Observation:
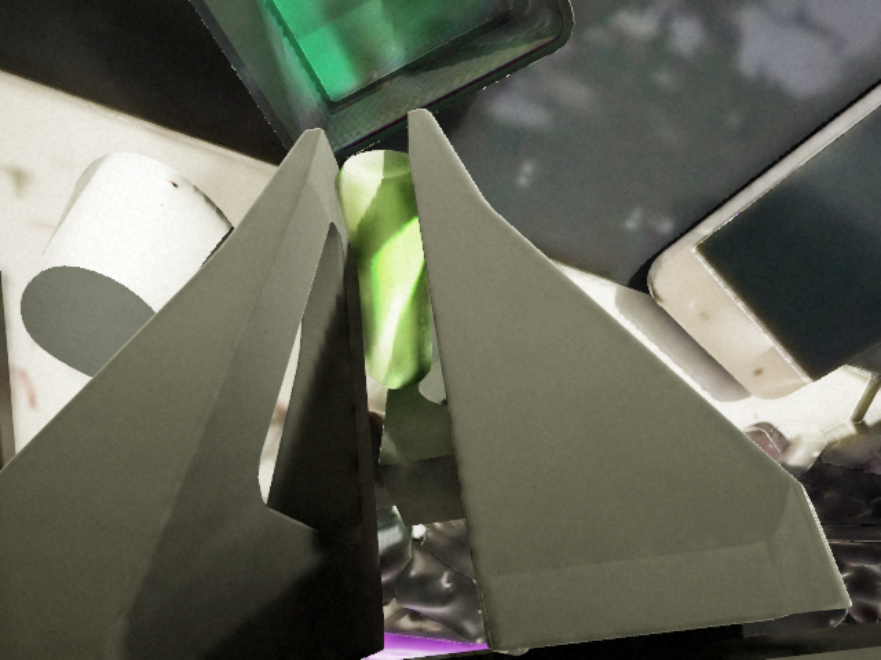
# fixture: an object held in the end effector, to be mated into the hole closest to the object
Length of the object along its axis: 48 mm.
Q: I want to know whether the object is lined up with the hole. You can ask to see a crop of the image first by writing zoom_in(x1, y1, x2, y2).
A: zoom_in(300, 140, 700, 540)
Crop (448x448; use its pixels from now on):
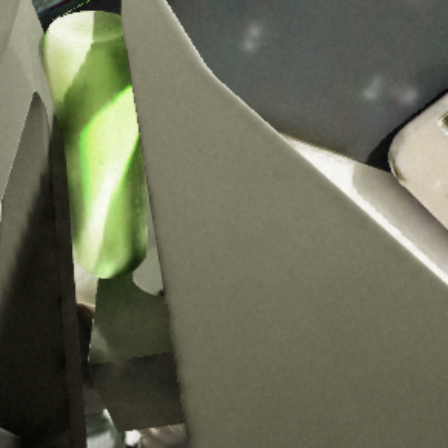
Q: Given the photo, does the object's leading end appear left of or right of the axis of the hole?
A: left
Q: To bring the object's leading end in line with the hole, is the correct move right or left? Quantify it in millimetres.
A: right, 11.3 mm
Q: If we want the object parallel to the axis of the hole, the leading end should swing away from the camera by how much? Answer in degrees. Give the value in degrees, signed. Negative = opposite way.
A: -7
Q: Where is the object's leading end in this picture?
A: (110,261)
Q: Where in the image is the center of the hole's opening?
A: (174,267)
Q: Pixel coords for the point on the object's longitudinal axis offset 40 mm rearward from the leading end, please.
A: (95,73)
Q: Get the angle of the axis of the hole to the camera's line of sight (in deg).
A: 49°
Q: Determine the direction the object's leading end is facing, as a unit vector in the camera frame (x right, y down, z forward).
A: [0.01, 0.76, 0.65]
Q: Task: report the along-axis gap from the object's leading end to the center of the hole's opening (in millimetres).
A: 5.1 mm
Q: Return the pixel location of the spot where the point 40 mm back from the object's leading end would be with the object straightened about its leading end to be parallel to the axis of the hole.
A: (36,73)
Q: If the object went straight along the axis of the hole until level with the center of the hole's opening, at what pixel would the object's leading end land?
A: (118,280)
